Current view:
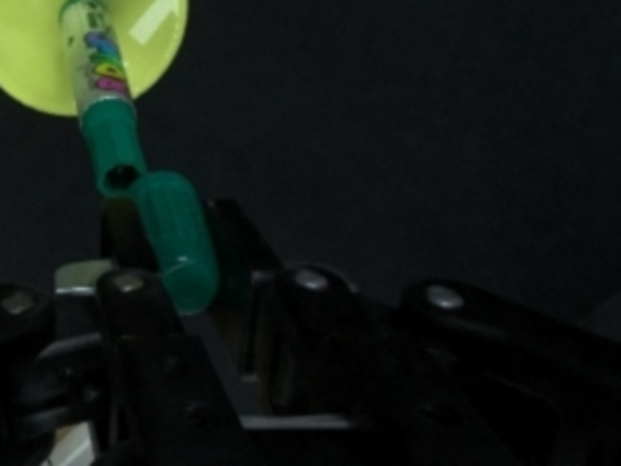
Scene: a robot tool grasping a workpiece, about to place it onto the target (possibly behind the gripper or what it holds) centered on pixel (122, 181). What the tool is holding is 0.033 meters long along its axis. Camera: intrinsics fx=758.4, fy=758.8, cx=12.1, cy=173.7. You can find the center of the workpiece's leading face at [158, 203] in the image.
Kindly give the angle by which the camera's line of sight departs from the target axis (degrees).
34
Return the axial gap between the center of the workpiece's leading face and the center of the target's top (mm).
17.1
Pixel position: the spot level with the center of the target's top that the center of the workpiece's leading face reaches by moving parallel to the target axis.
[146, 164]
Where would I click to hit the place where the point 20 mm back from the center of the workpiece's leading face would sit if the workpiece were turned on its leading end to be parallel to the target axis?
[174, 258]
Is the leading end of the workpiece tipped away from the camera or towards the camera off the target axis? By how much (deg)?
4° away
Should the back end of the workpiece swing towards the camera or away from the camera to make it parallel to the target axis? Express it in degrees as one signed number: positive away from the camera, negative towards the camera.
4
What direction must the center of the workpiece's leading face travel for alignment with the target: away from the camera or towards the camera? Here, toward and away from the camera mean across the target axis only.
away
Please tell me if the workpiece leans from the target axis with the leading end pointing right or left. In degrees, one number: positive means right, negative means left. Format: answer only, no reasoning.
0
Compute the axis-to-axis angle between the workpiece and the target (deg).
4
